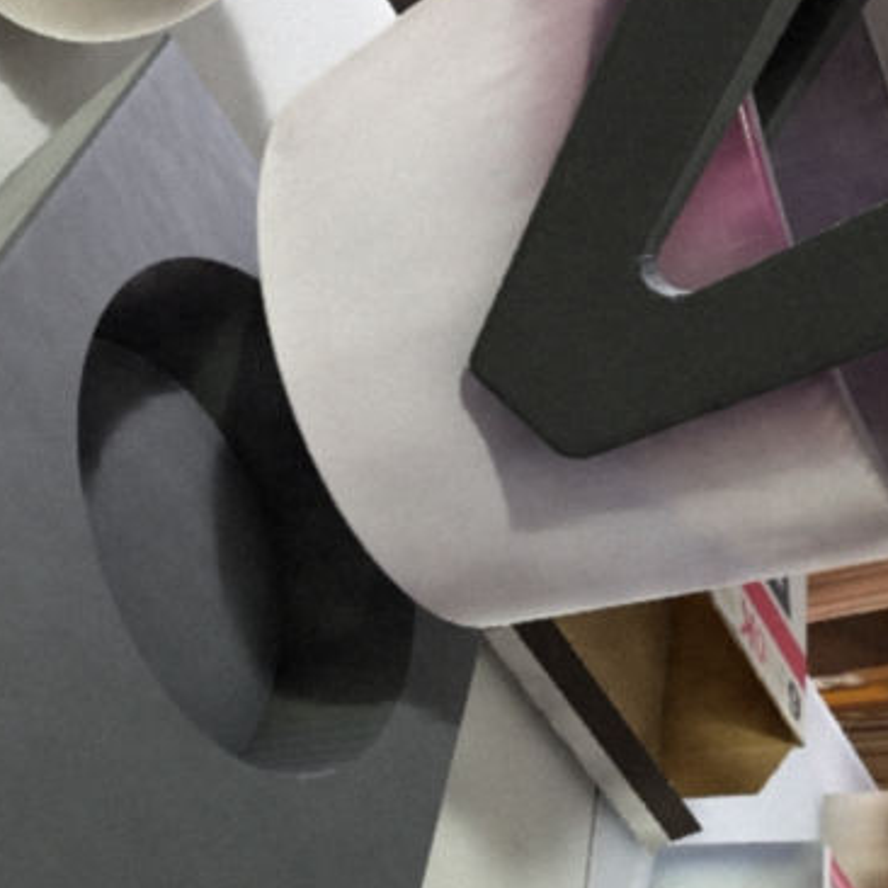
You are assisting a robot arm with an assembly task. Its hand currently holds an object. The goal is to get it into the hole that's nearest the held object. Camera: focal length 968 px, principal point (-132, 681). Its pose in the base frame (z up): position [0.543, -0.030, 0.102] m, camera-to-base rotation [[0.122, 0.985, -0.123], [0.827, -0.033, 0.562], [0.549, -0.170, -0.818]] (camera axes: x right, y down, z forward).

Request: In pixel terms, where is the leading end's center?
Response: (429, 350)

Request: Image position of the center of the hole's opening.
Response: (269, 511)

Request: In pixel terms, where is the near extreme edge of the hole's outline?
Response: (106, 584)

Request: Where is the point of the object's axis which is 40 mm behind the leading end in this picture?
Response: (815, 192)

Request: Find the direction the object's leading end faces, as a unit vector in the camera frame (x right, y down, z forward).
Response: [-0.55, 0.14, 0.82]

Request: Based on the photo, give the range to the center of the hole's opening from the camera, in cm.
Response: 16.1 cm

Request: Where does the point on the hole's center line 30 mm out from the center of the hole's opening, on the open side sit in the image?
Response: (480, 436)

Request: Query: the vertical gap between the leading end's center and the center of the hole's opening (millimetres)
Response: 22 mm

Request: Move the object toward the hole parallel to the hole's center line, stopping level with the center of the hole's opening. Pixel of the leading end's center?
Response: (286, 413)

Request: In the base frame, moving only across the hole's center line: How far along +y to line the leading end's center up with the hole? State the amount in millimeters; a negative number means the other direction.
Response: -9

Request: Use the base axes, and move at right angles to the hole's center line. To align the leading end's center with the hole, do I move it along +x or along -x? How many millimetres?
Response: +x, 17 mm

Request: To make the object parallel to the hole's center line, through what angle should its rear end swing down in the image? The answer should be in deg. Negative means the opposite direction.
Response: -2

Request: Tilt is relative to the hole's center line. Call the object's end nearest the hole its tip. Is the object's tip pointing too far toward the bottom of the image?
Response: No

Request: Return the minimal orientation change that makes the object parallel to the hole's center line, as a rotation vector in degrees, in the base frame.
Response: [0, -2, 0]

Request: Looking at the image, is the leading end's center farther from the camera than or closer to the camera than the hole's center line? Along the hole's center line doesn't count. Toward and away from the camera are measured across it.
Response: Farther

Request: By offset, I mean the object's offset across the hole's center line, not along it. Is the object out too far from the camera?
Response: Yes

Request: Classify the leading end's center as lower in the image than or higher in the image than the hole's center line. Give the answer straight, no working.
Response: Higher

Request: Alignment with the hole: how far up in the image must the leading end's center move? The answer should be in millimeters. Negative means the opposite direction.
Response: -13

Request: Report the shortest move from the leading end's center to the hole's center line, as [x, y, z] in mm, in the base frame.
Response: [16.9, -9.5, 0.0]
